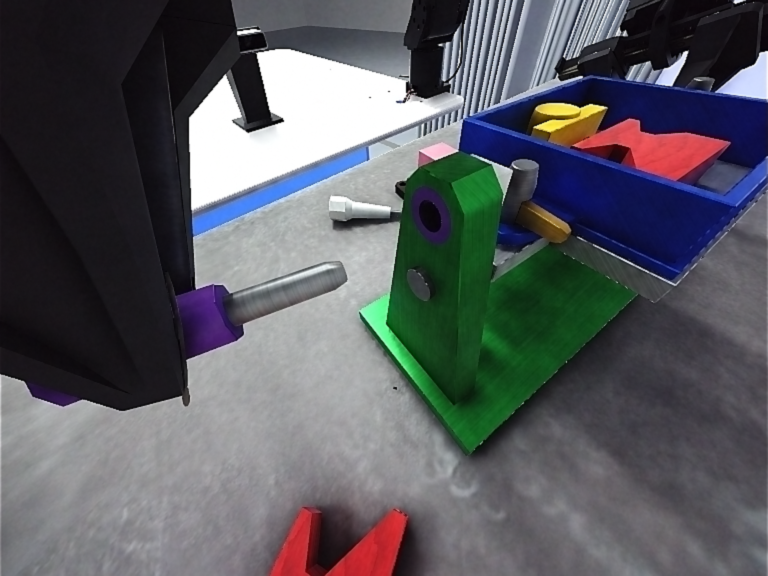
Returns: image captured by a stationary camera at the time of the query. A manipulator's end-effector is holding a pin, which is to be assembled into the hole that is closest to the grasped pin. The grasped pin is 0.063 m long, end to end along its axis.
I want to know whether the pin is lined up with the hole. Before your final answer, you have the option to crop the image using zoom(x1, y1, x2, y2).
zoom(220, 90, 550, 420)
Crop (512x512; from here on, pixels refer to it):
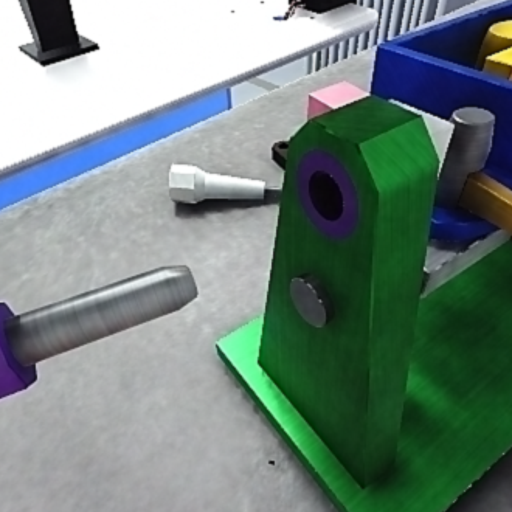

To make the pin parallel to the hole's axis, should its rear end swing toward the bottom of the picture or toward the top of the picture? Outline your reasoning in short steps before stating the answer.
Leading end at (192, 280)
20 mm back along its center line: (75, 321)
If it were straight, that would be at (82, 339)
The difference has a component of 18.8 px toward the top of the picture
At about 6.38 px/mm, that's 18.8 / 6.38 = 2.9 mm
Its rear end leans asin(2.9 / 20) = 8° that way, so its leading end points toward the bottom of the picture
Final answer: down

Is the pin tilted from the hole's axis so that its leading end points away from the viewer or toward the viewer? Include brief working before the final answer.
If it were straight, the pin would be seen about 76° from end-on
It's seen about 82° from end-on
Its rear end leans 82 - 76 = 6° away from the viewer, so its leading end points toward the viewer
Final answer: toward

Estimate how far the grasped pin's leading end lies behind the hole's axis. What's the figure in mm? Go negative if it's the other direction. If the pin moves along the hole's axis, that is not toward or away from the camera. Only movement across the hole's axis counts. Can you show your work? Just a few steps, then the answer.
Leading end at (192, 280), hole at (325, 196)
Gap along the axis ≈ 31.1 mm
Pushed straight in, it lands at (327, 209)
Its miss has a component of 4.4 px away from the viewer
Scale that way ≈ 3.03 px/mm
Offset = 4.4 / 3.03 = 1.5 mm
Final answer: +1.5
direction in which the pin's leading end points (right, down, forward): [0.90, -0.35, 0.25]
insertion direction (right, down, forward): [0.81, -0.48, 0.34]
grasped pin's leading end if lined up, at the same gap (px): (187, 267)
